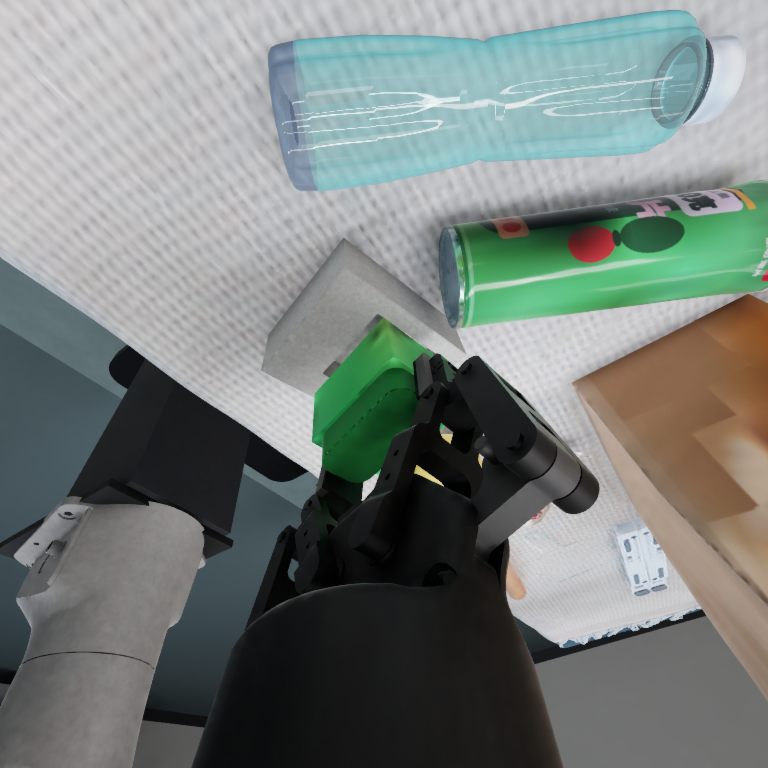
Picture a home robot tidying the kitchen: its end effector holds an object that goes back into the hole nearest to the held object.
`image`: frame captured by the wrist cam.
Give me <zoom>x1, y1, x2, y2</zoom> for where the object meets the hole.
<zoom>150, 170, 490, 510</zoom>
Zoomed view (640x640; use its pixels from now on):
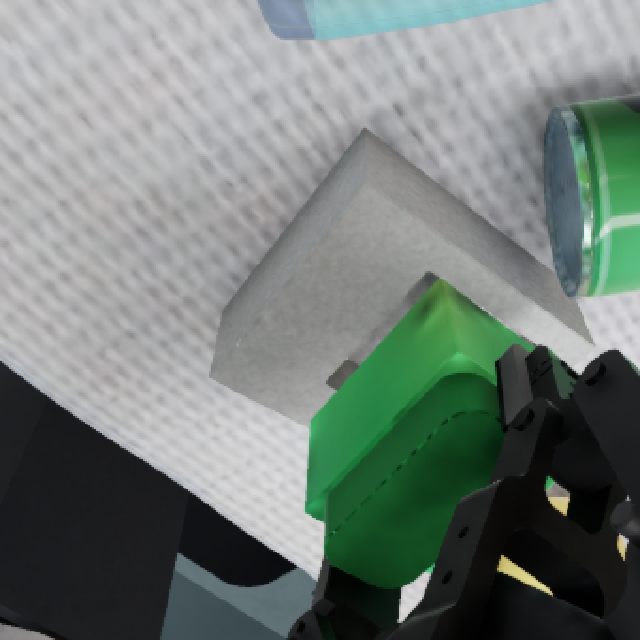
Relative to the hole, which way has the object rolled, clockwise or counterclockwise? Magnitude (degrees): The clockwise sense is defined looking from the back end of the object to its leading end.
clockwise, 1°
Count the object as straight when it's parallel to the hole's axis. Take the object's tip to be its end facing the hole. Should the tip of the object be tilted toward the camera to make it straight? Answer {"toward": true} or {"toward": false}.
{"toward": true}
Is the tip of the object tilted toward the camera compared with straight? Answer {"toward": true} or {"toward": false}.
{"toward": false}
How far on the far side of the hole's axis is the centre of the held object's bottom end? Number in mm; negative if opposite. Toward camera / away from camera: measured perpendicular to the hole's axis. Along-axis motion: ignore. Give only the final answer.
-29.2
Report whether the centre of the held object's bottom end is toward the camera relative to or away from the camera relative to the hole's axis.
toward
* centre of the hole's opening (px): (438, 369)
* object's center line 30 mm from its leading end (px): (462, 467)
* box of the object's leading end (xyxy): [308, 276, 589, 510]
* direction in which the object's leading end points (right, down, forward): [-0.11, -0.57, 0.82]
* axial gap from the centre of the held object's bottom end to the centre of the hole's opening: 55.3 mm
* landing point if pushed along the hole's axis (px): (433, 306)
